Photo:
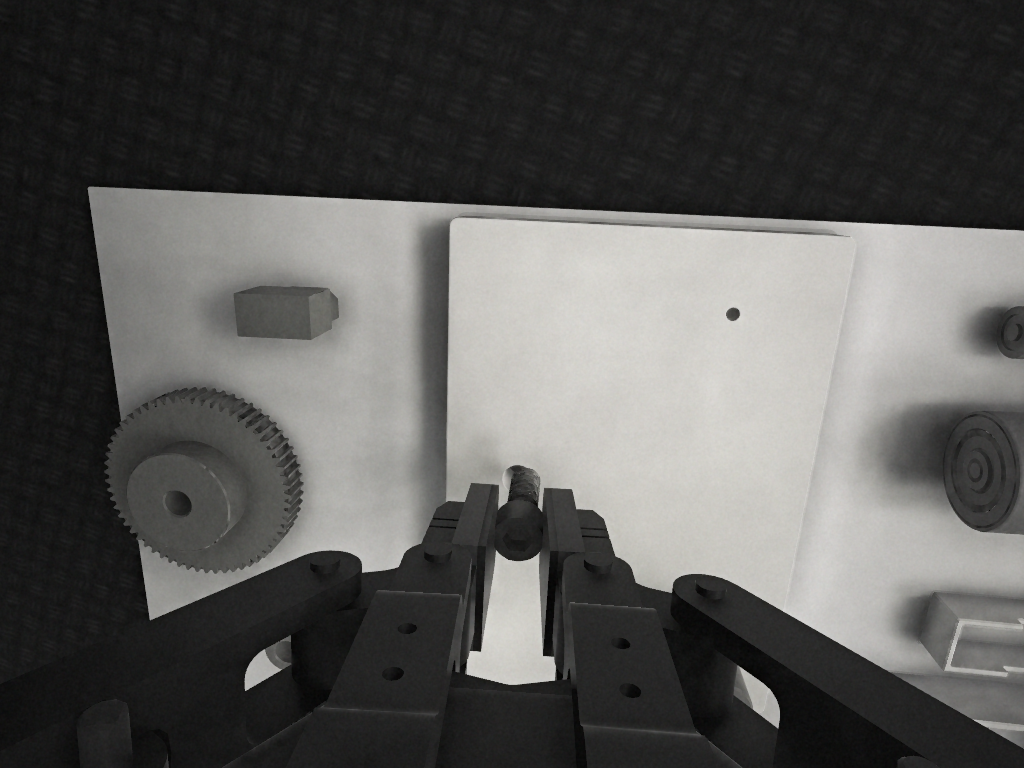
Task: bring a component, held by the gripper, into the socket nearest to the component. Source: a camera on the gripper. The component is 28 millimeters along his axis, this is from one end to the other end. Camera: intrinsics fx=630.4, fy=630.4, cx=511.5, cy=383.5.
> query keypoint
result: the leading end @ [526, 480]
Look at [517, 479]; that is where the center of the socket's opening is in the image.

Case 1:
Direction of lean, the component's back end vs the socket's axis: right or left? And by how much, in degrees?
right, 1°

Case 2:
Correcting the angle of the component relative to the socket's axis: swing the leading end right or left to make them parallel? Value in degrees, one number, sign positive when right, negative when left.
1

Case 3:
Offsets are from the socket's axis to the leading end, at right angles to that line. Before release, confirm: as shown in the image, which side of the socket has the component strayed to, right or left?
Right

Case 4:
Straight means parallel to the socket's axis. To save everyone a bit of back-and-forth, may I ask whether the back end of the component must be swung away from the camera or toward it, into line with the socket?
Toward

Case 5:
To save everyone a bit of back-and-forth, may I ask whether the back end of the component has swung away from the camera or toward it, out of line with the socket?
Away

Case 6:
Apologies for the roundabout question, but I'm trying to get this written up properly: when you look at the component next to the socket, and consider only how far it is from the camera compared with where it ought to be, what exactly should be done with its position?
Move it farther from the camera
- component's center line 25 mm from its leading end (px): [518, 533]
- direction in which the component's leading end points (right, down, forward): [0.09, -0.36, 0.93]
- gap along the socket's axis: 12.6 mm
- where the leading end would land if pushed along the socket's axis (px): [529, 461]
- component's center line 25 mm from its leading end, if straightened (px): [518, 525]
